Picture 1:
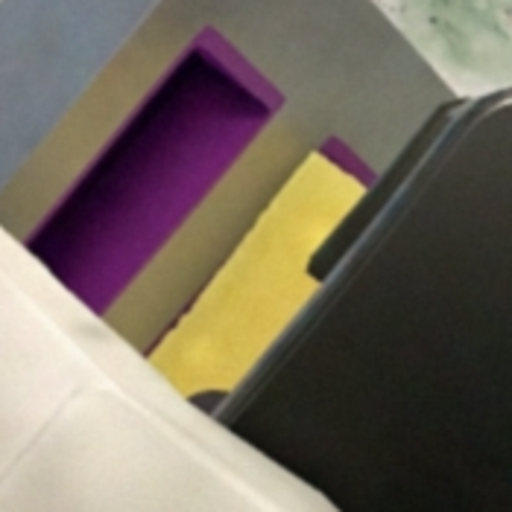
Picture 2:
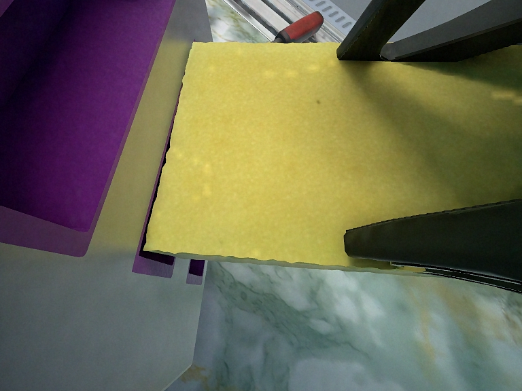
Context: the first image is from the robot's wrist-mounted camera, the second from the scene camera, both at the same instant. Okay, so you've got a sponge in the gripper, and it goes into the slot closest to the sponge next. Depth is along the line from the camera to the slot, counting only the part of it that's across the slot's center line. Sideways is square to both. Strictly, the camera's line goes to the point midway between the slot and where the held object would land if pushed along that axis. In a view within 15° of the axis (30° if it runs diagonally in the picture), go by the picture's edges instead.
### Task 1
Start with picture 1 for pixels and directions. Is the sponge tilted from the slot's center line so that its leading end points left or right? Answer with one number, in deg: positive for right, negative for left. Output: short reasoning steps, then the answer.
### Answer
Leading end at (239, 300)
10 mm back along its center line: (262, 328)
If it were straight, that would be at (264, 328)
The difference has a component of 1.0 px left
At about 5.06 px/mm, that's 1.0 / 5.06 = 0.2 mm
Its back end leans asin(0.2 / 10) = 1° that way, so its leading end points right
Answer: 1
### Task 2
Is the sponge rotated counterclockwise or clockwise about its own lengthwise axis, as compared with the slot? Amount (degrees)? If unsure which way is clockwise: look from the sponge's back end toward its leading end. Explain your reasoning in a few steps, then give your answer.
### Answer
Across its leading end, its midline runs from (139, 418) to (343, 171)
Matched to the slot, that would run from (133, 416) to (348, 174)
So it's rolled about 3° counterclockwise
Answer: 3° counterclockwise
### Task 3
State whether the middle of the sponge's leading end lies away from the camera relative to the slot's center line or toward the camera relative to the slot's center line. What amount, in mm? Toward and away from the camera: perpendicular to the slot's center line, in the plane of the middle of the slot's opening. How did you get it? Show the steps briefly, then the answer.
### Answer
Picture 1: leading end at (239, 300), slot at (242, 304)
Picture 2: leading end at (183, 146), slot at (183, 151)
Let g be the gap along the axis, d the offset away from picture 1's camera, and s the offset to the right in picture 1
s ≈ 0.0 mm
In picture 1 it looks -0.9 mm out along the axis: 0.75 g + 0.66 d = -0.9
In picture 2 it looks -1.6 mm across the axis (down is positive): 0.72 d - 0.7 s = -1.6
Solving: g = 0.8 mm, d = -2.2 mm
Answer: 2.2 mm toward
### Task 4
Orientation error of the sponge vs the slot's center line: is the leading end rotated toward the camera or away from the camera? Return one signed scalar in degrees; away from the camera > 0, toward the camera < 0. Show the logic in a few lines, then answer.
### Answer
If it were straight, the sponge would be seen about 48° from end-on
It's seen about 46° from end-on
Its back end leans 48 - 46 = 2° toward the camera, so its leading end points away from the camera
Answer: 2
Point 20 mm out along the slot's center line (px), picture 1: (293, 361)
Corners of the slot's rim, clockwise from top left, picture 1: (322, 149), (379, 197), (169, 436), (97, 408)
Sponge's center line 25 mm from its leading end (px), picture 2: (261, 149)
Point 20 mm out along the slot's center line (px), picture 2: (243, 155)
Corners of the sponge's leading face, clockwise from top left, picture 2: (191, 40), (208, 89), (175, 259), (139, 249)
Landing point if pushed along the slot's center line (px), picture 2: (181, 146)
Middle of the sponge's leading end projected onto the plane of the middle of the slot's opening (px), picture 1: (238, 298)
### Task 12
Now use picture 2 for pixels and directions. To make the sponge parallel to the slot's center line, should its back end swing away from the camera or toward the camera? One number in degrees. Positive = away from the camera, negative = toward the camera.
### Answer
3
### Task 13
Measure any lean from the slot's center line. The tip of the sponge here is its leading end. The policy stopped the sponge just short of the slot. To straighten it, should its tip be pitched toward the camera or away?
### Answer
Its tip should be pitched toward the camera.
